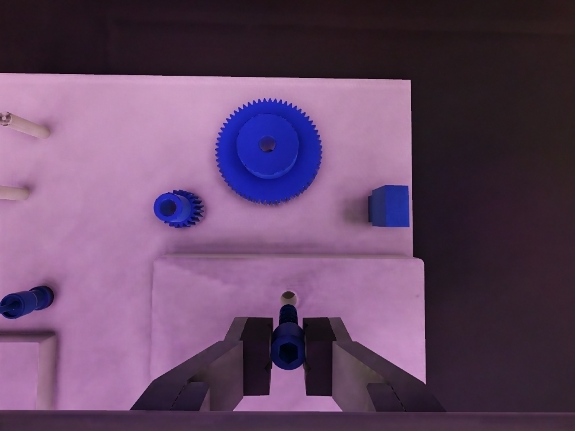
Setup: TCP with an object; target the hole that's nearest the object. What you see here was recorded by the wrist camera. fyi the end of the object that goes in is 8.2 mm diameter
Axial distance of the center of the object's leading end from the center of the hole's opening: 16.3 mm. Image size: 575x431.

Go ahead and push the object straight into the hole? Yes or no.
No. Swing the object's back end 4° toward the viewer, pivoting on its leading end. Then push it straight in.
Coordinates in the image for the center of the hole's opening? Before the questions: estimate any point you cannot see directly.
(288, 299)
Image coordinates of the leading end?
(288, 312)
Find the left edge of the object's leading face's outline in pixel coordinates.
(279, 312)
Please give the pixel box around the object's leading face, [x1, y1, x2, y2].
[279, 303, 297, 320]
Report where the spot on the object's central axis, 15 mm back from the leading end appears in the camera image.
(288, 331)
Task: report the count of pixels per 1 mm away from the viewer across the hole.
1.8
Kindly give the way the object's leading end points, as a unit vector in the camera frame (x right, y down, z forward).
[0.01, -0.04, 1.00]
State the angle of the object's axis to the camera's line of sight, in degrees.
27°
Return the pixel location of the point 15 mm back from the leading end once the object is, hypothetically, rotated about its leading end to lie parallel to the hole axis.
(288, 328)
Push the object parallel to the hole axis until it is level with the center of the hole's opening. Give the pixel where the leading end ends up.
(287, 299)
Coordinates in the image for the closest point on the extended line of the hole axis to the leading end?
(289, 312)
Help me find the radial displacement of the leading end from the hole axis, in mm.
0 mm
